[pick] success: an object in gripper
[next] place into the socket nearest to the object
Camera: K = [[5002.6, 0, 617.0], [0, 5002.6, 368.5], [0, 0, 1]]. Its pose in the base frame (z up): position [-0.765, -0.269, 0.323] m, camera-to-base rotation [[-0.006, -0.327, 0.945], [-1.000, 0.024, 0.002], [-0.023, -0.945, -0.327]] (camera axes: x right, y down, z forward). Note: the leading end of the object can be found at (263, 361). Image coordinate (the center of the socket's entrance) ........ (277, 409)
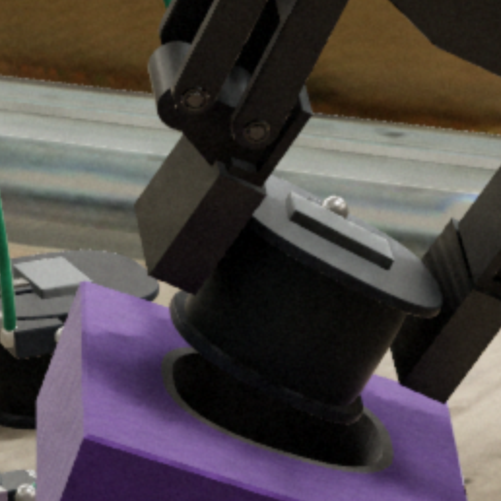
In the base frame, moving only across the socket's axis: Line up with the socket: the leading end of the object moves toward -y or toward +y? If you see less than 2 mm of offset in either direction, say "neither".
-y
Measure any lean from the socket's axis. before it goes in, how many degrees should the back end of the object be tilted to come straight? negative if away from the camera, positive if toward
+4°
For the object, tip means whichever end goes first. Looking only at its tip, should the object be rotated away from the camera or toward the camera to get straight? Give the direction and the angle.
Away from the camera, 4°
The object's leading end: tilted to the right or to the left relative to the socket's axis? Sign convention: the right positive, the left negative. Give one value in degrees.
-9
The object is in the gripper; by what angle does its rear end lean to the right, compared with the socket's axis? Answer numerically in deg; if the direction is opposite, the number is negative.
9
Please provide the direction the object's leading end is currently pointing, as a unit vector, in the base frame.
[-0.07, 0.52, -0.85]
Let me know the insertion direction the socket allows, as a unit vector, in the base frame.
[0.00, 0.38, -0.92]
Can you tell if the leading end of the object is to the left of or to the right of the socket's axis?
Left
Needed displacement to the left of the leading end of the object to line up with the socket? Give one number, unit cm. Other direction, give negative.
-0.4
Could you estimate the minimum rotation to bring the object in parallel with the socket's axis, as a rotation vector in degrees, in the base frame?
[-9, -4, -1]
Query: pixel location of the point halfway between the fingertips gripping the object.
(296, 298)
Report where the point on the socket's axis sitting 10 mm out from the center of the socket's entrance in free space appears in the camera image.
(301, 348)
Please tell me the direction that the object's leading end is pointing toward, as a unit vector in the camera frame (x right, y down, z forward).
[-0.50, 0.84, 0.22]
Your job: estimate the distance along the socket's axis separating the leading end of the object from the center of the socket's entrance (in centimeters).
0.6
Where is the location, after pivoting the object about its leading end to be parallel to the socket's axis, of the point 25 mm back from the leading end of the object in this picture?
(322, 207)
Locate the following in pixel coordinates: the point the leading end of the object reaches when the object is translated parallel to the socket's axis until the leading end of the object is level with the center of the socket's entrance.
(250, 395)
